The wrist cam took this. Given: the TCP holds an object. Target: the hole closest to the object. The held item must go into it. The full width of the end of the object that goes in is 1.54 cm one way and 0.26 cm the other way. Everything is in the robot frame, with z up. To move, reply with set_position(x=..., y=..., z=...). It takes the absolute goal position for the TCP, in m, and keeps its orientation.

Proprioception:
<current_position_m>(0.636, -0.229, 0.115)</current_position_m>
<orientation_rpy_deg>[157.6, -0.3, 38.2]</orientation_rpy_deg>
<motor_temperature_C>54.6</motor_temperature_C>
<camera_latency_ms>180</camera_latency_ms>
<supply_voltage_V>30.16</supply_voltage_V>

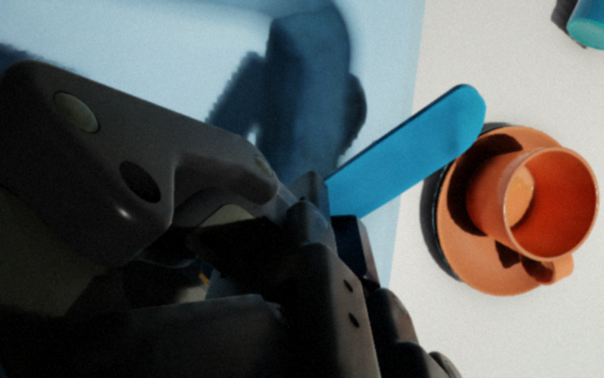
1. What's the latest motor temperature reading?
54.6 C
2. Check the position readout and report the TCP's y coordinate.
-0.229 m
